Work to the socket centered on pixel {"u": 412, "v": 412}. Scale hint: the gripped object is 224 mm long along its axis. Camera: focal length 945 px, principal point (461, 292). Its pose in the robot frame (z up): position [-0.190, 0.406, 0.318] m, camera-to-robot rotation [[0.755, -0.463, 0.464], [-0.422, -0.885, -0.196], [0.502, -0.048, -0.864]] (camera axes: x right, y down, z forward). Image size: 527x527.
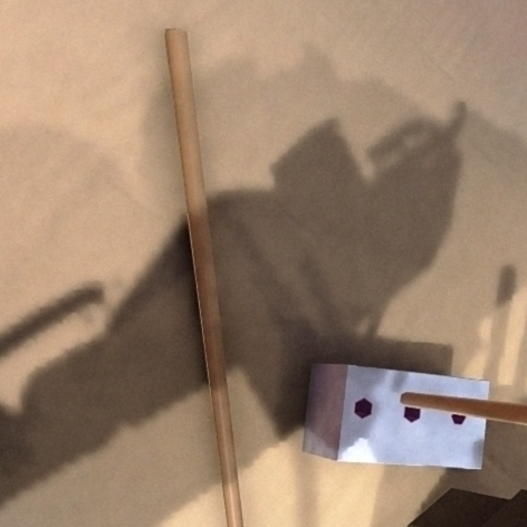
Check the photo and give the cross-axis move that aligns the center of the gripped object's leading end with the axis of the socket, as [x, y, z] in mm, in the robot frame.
[3.8, -8.2, 0.0]
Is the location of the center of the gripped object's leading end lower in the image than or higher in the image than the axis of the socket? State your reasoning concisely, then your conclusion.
Leading end at (405, 398), socket at (412, 412)
Gap along the axis ≈ 9.5 mm
Pushed straight in, it lands at (392, 397)
Its miss has a component of 12.6 px toward the top of the picture
Scale that way ≈ 3.0 px/mm
Offset = 12.6 / 3.0 = 4.2 mm
Answer: Higher
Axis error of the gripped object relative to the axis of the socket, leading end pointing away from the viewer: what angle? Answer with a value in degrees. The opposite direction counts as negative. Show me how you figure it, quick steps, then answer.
If it were straight, the gripped object would be seen about 27° from end-on
It's seen about 31° from end-on
Its rear end leans 31 - 27 = 4° away from the viewer, so its leading end points toward the viewer
Answer: -4
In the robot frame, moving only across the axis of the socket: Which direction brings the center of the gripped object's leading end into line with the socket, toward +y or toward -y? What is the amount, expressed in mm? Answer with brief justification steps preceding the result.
Move toward the bottom of the picture ≈ 4.2 mm, along [-0.61, -0.80, 0.00]
Move away from the viewer ≈ 8.0 mm, along [0.80, -0.61, 0.00]
y: 4.2 × -0.8 + 8.0 × -0.61 = -8.2 mm
Answer: 8.2 mm -y
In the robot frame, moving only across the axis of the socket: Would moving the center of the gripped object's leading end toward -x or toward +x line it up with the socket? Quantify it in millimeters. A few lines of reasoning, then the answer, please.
Move toward the bottom of the picture ≈ 4.2 mm, along [-0.61, -0.80, 0.00]
Move away from the viewer ≈ 8.0 mm, along [0.80, -0.61, 0.00]
x: 4.2 × -0.61 + 8.0 × 0.8 = 3.8 mm
Answer: 3.8 mm +x
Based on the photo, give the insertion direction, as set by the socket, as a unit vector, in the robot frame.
[0.00, 0.00, -1.00]
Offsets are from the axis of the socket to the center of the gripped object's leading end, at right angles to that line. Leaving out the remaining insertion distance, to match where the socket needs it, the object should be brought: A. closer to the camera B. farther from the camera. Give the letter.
B
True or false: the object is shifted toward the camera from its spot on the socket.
True
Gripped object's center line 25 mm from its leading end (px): (448, 404)
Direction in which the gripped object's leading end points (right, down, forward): [-0.56, 0.03, 0.83]
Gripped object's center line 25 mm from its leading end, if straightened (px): (442, 403)
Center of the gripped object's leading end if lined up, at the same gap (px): (425, 414)
